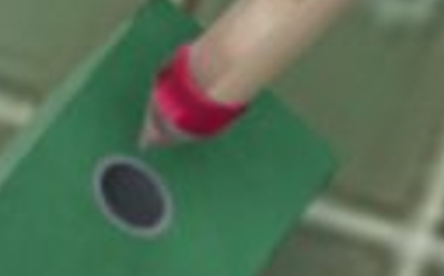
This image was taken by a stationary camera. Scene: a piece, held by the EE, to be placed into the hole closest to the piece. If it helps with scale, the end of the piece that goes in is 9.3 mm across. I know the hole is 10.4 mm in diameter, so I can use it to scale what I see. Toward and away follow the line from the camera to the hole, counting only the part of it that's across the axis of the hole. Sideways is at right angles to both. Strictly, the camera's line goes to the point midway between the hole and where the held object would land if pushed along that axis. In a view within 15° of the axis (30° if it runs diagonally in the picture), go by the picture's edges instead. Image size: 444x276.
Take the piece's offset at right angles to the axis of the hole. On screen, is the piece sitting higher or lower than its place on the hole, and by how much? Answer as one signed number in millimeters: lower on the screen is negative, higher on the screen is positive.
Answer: +4 mm
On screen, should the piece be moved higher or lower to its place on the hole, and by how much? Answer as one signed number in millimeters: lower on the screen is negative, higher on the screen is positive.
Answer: -4 mm
